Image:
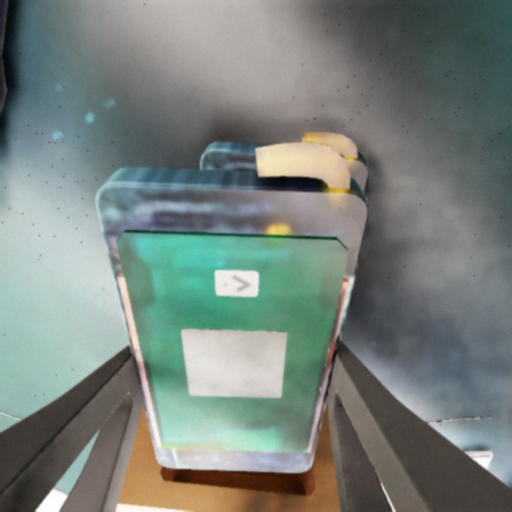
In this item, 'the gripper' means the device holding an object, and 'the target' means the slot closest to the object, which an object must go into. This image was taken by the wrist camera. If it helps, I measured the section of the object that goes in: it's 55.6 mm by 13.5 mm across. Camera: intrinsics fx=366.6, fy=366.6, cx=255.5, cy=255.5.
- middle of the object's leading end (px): (235, 456)
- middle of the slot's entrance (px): (239, 463)
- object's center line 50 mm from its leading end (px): (235, 369)
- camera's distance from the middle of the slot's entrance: 16.9 cm
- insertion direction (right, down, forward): [-0.04, 0.82, 0.57]
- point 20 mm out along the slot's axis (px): (239, 436)
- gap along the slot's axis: 1.16 cm
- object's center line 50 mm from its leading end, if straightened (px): (237, 370)
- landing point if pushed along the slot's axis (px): (235, 471)
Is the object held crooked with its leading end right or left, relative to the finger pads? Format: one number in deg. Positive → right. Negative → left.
-0.7
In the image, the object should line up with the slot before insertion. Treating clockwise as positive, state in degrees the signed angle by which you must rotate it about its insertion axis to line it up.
+3.3°
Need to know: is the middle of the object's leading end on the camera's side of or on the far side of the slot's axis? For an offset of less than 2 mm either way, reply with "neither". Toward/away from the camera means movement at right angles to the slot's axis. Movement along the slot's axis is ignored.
camera's side
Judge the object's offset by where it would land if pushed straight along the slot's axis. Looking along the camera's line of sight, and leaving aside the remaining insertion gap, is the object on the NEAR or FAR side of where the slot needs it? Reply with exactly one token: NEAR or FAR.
NEAR
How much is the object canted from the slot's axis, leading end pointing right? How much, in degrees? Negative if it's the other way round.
0.7
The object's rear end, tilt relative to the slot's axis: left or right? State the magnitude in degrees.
left, 0.7°
